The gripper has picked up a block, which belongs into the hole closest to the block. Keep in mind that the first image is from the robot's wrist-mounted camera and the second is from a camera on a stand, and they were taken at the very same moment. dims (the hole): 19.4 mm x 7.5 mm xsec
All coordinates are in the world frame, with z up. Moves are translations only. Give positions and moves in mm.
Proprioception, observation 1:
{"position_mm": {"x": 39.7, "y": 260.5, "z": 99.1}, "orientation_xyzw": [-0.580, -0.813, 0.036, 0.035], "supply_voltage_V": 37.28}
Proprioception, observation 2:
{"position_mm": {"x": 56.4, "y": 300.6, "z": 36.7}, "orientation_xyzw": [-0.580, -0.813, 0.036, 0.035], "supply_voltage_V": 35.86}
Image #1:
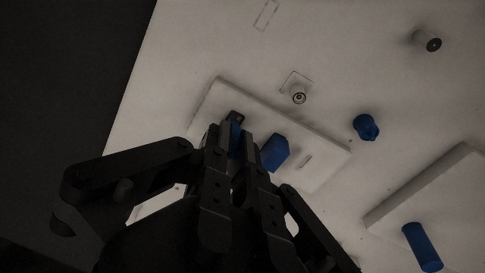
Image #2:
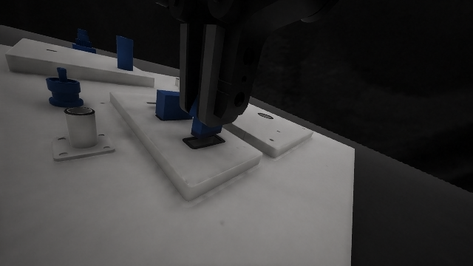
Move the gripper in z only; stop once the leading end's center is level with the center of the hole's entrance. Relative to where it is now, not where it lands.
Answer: {"x": 0.0, "y": 0.0, "z": -4.3}
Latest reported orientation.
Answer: [-0.580, -0.813, 0.036, 0.035]
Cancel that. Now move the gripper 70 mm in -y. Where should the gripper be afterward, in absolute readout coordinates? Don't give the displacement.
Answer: {"x": 56.4, "y": 230.6, "z": 36.7}
